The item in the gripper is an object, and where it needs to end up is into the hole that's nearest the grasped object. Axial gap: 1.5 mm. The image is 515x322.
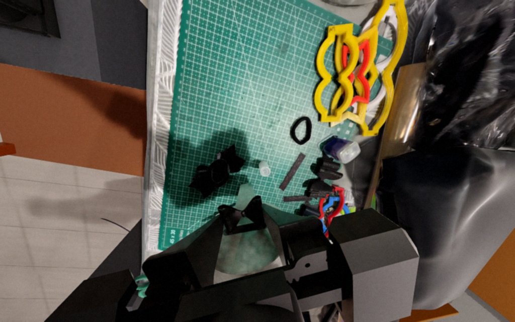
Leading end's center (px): (246, 227)
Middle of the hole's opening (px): (246, 228)
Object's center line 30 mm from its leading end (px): (240, 204)
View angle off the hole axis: 47°
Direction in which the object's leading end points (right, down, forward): [0.20, 0.93, 0.30]
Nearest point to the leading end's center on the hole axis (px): (246, 227)
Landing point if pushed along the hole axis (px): (246, 228)
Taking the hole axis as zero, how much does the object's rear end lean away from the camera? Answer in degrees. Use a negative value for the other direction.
3
